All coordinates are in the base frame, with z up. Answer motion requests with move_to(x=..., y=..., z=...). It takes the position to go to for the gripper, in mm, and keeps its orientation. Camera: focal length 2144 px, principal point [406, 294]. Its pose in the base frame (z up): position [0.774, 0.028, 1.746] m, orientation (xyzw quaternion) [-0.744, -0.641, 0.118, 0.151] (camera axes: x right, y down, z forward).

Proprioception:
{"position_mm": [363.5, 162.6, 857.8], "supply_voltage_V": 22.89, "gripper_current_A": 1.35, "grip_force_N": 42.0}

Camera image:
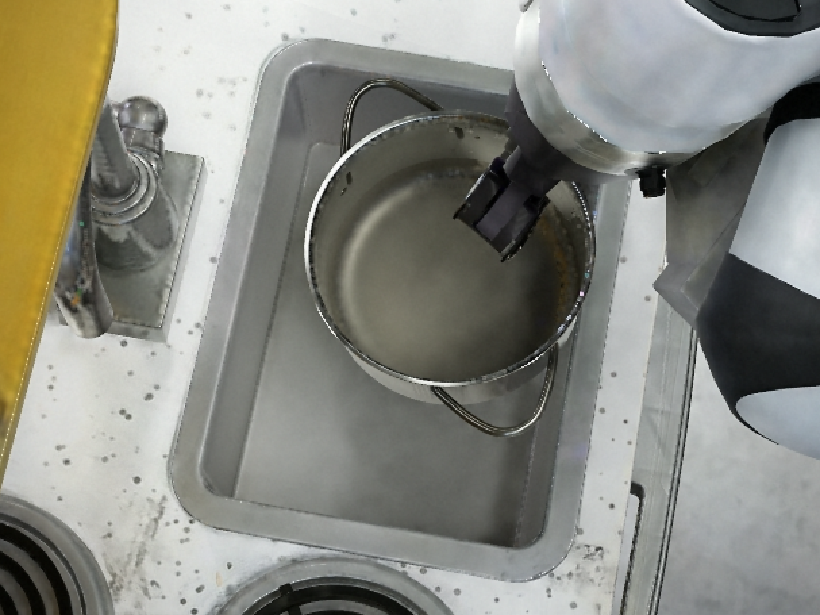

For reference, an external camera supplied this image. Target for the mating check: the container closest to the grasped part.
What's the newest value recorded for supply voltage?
22.89 V
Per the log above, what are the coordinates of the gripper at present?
[363.5, 162.6, 857.8]
